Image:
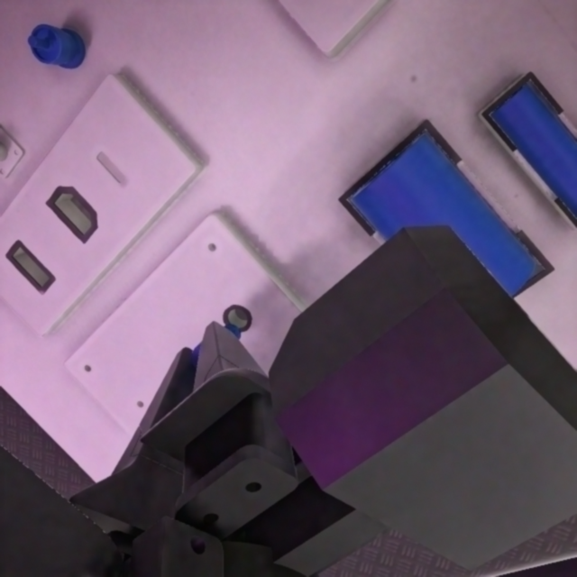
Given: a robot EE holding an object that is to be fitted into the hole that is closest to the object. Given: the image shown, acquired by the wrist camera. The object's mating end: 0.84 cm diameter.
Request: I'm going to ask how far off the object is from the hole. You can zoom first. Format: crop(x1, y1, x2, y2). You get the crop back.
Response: crop(180, 270, 280, 370)
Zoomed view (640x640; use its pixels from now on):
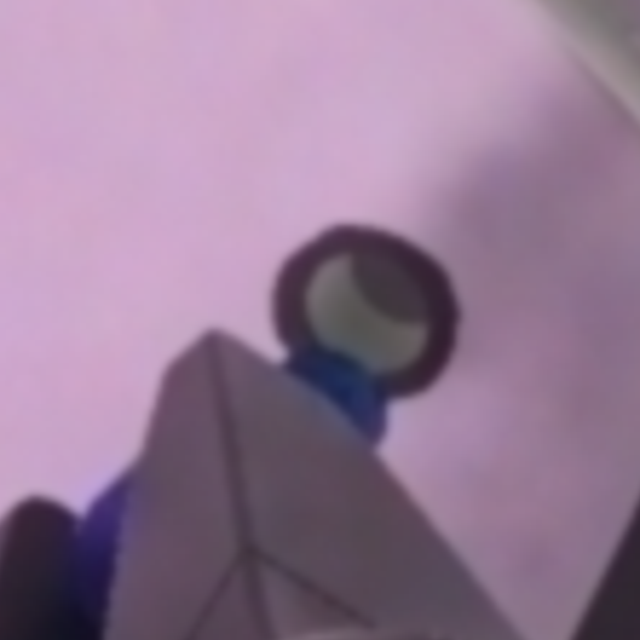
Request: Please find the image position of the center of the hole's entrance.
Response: (365, 316)
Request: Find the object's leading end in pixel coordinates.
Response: (327, 406)
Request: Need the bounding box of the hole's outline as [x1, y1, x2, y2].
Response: [302, 253, 428, 378]
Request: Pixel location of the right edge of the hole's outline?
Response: (429, 321)
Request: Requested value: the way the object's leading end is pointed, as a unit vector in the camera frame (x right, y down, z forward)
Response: [0.21, -0.27, 0.94]
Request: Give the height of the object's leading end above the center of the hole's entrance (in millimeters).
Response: 9 mm
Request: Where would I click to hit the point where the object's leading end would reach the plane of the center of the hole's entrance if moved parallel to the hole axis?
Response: (369, 357)
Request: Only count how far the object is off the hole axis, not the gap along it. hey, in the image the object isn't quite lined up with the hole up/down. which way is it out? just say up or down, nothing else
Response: down
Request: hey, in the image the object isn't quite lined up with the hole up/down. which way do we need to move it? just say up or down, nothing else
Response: up
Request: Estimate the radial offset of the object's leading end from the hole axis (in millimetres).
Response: 3 mm
